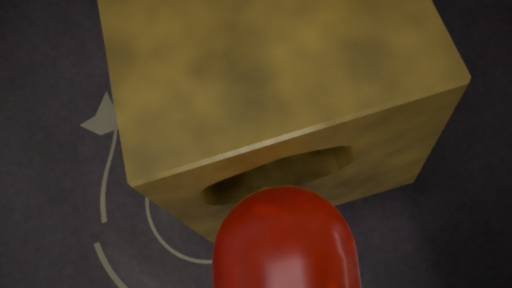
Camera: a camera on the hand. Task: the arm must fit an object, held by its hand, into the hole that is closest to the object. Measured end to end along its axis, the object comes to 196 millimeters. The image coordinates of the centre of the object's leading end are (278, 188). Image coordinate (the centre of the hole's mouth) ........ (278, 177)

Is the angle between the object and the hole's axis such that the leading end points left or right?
Right

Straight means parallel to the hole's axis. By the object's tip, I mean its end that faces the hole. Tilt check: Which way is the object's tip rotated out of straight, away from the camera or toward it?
The tip is rotated 2° toward the camera.

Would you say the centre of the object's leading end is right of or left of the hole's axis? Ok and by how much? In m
Left, 0.0004 m

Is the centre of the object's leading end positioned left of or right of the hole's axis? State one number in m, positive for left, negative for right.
0.0004

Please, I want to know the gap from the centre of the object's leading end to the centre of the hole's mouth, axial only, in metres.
0.0014 m

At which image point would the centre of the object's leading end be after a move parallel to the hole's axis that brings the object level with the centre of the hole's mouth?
(275, 178)

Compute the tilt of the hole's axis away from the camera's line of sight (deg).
72 degrees

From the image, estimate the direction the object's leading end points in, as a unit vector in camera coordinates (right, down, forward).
[-0.06, -0.94, 0.35]

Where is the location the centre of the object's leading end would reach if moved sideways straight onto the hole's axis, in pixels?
(280, 186)

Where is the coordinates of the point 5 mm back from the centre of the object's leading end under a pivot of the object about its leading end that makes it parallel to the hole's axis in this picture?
(288, 221)

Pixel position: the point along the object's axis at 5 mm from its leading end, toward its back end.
(281, 222)

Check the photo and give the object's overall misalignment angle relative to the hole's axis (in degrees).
12 degrees
